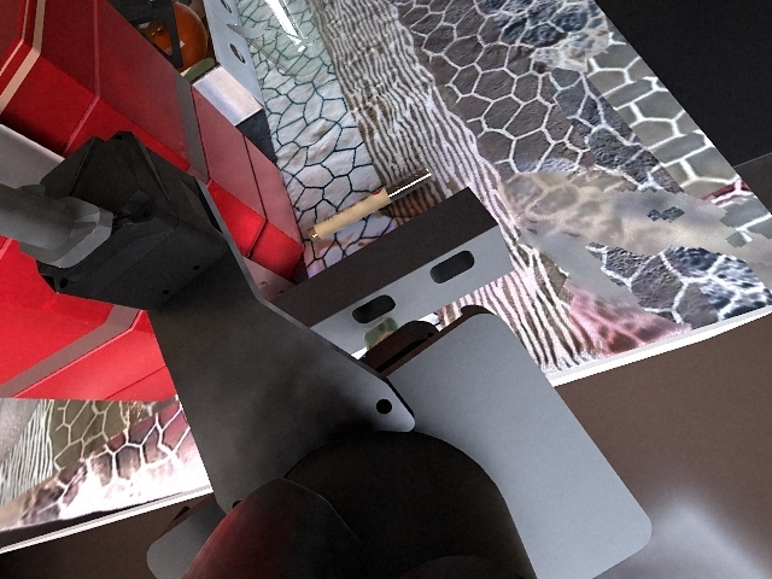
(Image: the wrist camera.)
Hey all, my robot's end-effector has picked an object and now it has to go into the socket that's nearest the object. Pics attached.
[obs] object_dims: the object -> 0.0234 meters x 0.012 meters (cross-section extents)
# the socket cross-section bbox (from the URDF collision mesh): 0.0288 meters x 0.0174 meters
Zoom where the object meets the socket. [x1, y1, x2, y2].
[320, 240, 450, 370]
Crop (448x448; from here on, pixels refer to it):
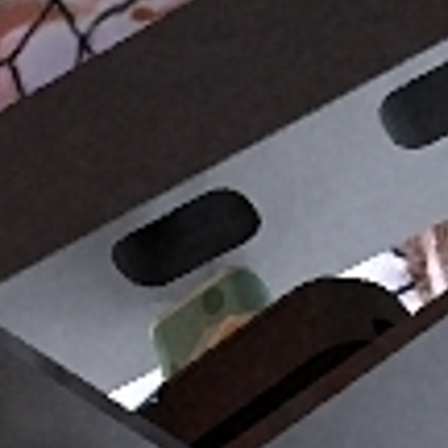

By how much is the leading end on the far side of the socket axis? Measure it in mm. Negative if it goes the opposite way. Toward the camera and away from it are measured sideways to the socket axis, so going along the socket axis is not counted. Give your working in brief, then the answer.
Leading end at [207, 309], socket at [186, 239]
Gap along the axis ≈ 13.6 mm
Pushed straight in, it lands at [192, 255]
Its miss has a component of 17.3 px to the far side
Scale that way ≈ 3.47 px/mm
Offset = 17.3 / 3.47 = 5.0 mm
Answer: 5.0

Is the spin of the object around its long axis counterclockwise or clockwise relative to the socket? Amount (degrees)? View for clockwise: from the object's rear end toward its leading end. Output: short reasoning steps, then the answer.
Across its leading end, its midline runs from [157, 345] to [258, 272]
Matched to the socket, that would run from [155, 342] to [260, 275]
So it's rolled about 4° counterclockwise
Answer: counterclockwise, 4°

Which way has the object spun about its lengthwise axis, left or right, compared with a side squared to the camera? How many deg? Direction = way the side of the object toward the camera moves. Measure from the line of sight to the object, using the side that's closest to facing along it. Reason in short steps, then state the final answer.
Across its leading end, its midline runs from [157, 345] to [258, 272]
Square to the camera, that would run from [148, 331] to [266, 286]
So it's rolled about 19° left
Answer: left, 19°

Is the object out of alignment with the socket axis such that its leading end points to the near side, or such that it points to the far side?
far side

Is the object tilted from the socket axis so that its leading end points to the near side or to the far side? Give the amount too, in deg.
far side, 12°
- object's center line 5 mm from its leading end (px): [213, 325]
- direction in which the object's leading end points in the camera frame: [-0.24, -0.51, 0.83]
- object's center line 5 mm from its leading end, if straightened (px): [213, 329]
